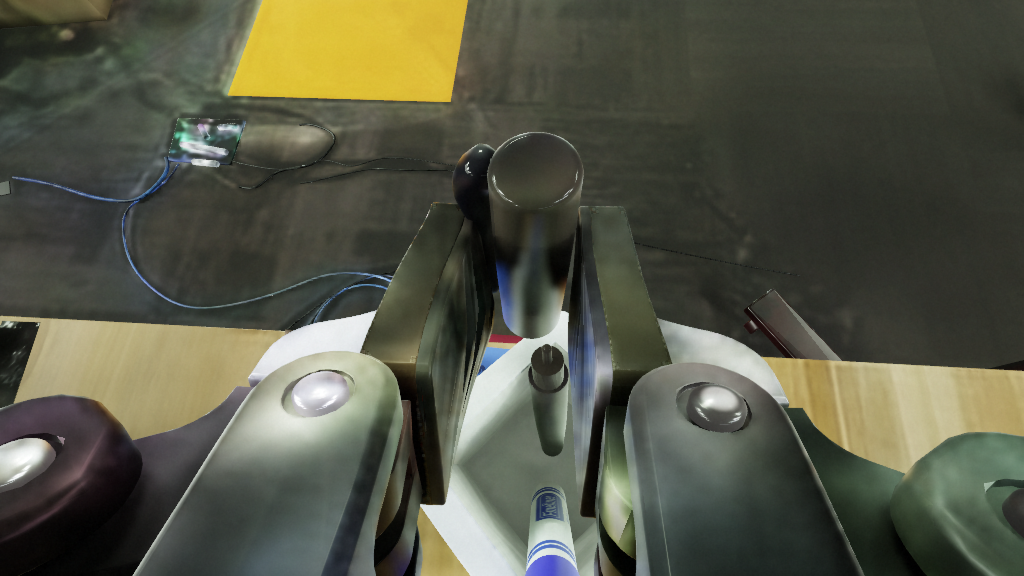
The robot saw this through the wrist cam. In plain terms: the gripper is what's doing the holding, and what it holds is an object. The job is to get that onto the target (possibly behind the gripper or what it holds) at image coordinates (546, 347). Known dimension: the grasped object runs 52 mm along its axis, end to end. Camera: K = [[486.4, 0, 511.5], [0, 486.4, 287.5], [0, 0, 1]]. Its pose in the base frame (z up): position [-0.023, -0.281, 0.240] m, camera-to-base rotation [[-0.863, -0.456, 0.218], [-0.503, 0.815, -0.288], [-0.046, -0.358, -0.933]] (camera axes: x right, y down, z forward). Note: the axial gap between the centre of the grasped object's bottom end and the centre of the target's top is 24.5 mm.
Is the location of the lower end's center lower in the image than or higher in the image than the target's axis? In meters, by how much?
0.0018 m higher
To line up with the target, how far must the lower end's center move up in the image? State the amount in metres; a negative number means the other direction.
-0.0018
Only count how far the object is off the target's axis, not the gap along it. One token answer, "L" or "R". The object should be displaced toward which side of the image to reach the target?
R
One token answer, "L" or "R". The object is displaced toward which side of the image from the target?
L
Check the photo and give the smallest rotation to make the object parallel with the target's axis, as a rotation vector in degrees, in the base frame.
[-1, 0, 0]
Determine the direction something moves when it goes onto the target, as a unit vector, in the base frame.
[0.00, 0.00, -1.00]
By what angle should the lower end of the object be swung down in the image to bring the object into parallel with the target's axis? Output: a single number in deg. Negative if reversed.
-1
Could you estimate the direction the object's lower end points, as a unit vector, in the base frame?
[0.00, 0.02, -1.00]
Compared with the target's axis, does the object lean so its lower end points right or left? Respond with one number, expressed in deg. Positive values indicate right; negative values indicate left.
-1
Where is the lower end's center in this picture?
[531, 311]
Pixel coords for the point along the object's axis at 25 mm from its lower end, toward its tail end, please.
[532, 262]
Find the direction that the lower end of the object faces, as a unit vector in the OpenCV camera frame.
[0.03, 0.37, 0.93]
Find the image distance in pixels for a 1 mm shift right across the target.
3.8
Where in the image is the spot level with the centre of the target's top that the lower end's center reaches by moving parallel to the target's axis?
[532, 340]
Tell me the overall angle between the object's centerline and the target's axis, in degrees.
1
